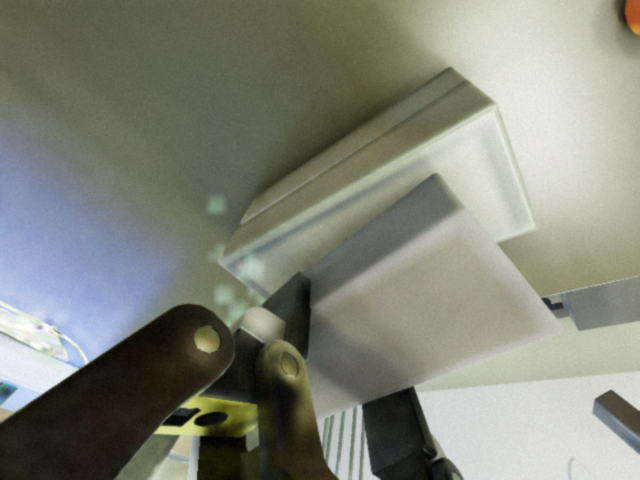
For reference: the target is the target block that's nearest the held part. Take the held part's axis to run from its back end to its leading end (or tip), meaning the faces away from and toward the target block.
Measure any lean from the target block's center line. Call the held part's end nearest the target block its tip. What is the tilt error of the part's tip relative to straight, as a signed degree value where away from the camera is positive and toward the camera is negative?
+10°

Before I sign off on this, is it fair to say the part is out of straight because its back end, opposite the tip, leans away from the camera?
No

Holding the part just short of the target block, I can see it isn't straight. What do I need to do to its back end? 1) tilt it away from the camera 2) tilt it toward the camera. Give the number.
1

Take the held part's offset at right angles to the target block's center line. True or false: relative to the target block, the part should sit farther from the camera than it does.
False

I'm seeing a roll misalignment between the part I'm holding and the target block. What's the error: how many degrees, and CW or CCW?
9° CCW

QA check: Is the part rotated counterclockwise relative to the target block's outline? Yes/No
Yes
